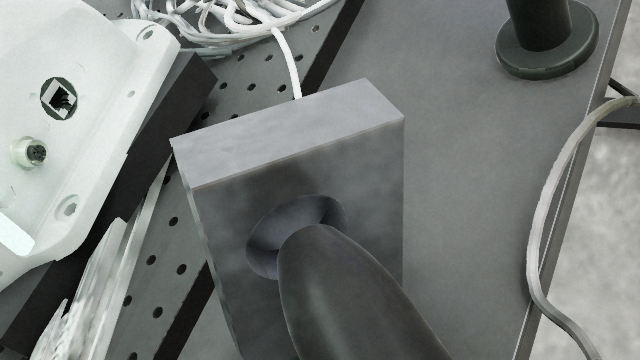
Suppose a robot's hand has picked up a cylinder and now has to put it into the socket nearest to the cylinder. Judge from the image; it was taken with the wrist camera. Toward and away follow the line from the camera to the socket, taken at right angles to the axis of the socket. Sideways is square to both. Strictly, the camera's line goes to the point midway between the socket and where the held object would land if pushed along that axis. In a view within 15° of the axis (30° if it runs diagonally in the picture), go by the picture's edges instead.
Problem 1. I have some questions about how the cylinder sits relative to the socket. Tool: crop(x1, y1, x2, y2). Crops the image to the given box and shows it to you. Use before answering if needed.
crop(140, 50, 450, 360)
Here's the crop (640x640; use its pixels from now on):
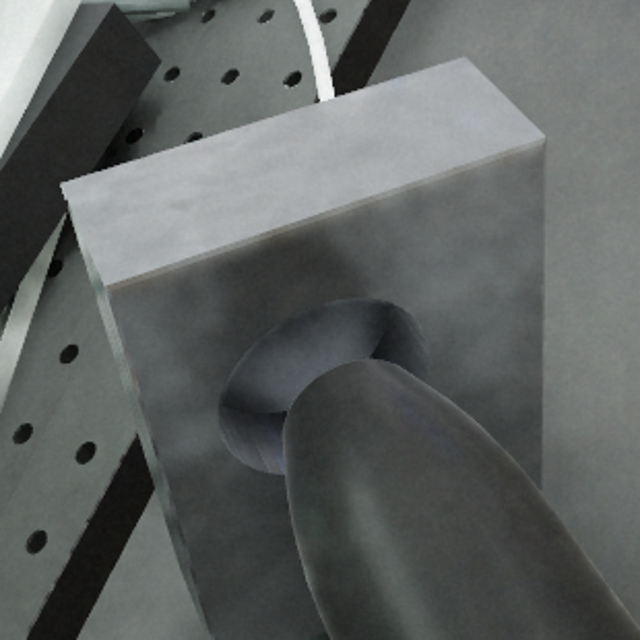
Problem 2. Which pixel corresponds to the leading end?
(347, 411)
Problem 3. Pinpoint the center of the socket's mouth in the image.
(326, 390)
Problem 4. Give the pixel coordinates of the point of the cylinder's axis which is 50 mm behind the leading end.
(472, 629)
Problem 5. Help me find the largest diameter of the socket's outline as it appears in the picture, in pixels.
228 px
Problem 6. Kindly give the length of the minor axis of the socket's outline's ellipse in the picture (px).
152 px
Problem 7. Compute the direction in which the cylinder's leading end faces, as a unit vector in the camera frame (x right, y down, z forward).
[-0.38, -0.55, 0.75]
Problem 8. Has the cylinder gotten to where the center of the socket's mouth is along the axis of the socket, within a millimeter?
Yes
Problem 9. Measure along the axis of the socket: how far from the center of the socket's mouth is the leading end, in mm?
0.9 mm
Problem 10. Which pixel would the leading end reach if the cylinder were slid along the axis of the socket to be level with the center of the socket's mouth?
(345, 408)
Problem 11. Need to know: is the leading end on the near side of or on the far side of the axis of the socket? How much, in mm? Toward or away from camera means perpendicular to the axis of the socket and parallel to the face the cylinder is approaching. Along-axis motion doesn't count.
Far side, 6.6 mm
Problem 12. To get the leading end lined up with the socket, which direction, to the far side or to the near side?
Near side
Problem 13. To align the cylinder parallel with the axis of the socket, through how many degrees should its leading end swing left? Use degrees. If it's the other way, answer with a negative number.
1
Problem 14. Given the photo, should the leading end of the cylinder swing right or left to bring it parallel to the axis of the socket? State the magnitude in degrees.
Left, 1°
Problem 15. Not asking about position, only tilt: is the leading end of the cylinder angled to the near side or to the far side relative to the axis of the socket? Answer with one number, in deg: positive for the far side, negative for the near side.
3
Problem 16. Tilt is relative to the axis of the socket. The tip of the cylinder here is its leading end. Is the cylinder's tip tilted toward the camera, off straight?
No.
